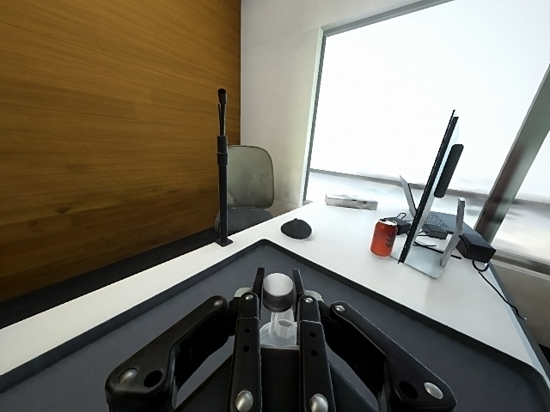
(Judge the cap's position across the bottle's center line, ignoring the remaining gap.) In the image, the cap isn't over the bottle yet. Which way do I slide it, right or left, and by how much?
Right, 9.5 mm
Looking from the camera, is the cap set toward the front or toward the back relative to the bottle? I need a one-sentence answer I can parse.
It is set toward the front.
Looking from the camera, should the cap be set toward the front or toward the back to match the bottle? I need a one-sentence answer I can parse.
It should be set toward the back.
